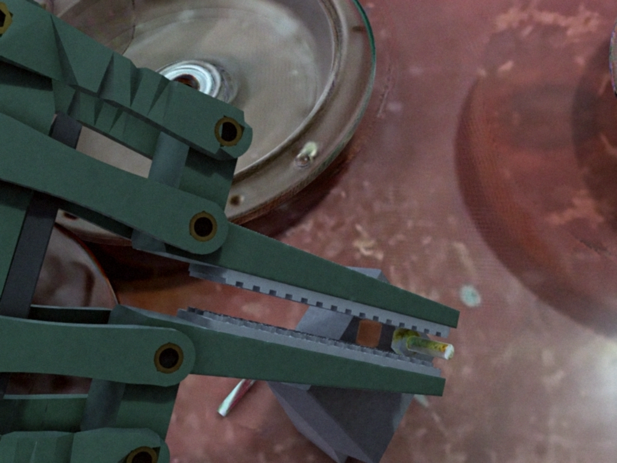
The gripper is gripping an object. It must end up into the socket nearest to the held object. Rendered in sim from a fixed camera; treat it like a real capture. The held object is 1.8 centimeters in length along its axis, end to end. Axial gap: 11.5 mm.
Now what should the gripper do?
Tilt the object's rear end 5° further from the camera, pivoting on its leading end. Shift the object 1 mm nearer to the camera. Then push it straight in.
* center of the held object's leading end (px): (401, 340)
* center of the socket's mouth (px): (369, 333)
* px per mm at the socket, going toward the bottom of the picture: 3.5
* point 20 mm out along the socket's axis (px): (424, 343)
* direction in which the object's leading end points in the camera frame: [-0.61, 0.00, 0.79]
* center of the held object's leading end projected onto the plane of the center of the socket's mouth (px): (370, 334)
